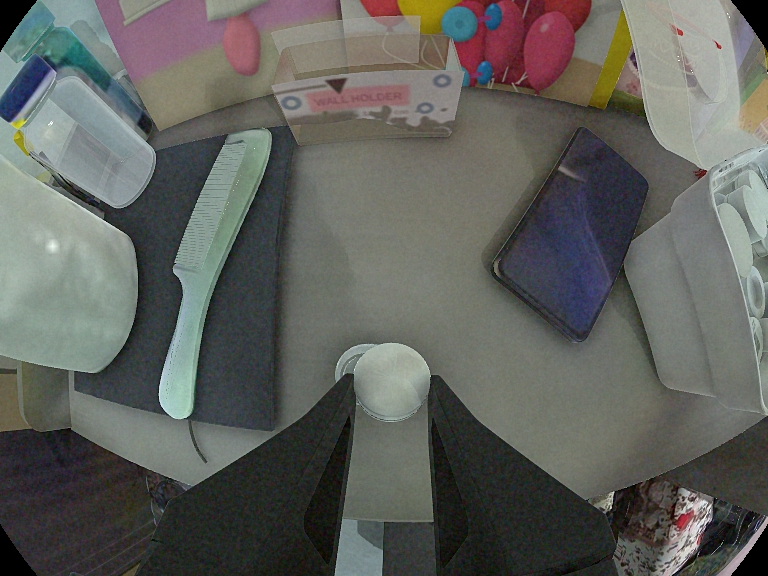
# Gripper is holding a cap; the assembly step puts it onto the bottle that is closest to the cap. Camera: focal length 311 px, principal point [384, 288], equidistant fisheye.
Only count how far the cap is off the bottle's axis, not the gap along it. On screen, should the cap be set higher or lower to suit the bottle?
higher
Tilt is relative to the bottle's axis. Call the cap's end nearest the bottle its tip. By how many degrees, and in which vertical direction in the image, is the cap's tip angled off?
21° down
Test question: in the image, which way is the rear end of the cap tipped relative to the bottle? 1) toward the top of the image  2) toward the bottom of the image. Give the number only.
1
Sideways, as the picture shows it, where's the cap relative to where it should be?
Too far right
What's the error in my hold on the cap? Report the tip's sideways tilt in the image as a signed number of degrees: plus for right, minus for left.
-3°
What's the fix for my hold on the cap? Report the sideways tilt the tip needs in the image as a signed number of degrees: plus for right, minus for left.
3°
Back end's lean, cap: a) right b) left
a
